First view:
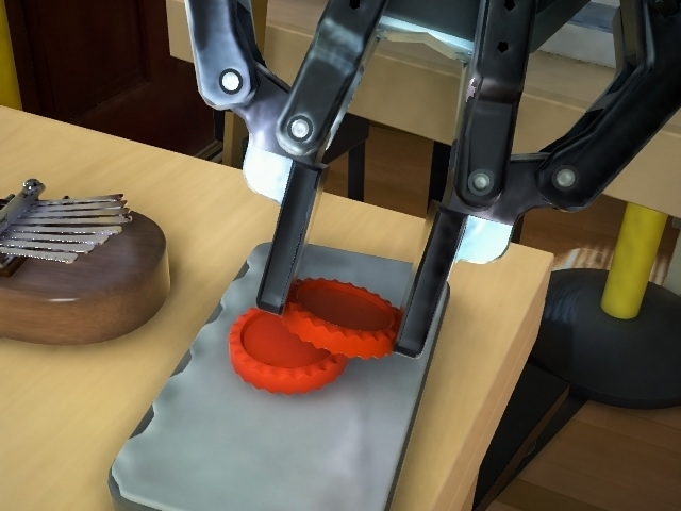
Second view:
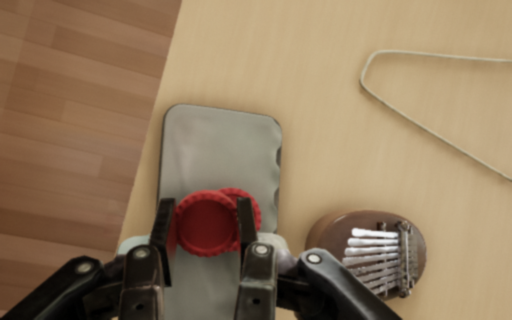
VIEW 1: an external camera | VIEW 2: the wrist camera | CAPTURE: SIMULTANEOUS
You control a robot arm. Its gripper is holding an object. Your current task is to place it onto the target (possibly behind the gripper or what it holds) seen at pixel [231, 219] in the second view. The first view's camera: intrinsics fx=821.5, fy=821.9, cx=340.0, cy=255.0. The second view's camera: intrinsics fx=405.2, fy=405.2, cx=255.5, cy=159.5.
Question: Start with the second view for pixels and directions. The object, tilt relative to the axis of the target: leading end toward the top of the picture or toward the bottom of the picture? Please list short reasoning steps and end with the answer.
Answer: Leading end at (206, 221)
10 mm back along its center line: (206, 229)
If it were straight, that would be at (210, 223)
The difference has a component of 5.8 px toward the bottom of the picture
At about 2.21 px/mm, that's 5.8 / 2.21 = 2.6 mm
Its rear end leans asin(2.6 / 10) = 15° that way, so its leading end points toward the top of the picture
So: Up
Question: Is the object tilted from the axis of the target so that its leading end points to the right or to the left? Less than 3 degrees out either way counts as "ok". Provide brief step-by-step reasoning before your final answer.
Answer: Leading end at (206, 221)
10 mm back along its center line: (206, 229)
If it were straight, that would be at (210, 223)
The difference has a component of 4.1 px to the left
At about 2.18 px/mm, that's 4.1 / 2.18 = 1.9 mm
Its rear end leans asin(1.9 / 10) = 11° that way, so its leading end points to the right
So: Right
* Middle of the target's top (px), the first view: (290, 334)
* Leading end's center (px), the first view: (339, 327)
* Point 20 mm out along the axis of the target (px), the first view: (289, 272)
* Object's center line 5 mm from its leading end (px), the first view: (344, 309)
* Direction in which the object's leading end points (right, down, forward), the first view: [-0.27, 0.90, 0.35]
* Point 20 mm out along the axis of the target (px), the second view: (240, 224)
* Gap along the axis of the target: 5.3 mm
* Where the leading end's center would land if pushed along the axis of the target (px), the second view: (205, 219)
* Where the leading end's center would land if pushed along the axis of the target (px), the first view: (338, 343)
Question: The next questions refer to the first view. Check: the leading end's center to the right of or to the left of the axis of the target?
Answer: Right
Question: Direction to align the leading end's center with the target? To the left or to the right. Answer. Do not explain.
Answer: Left
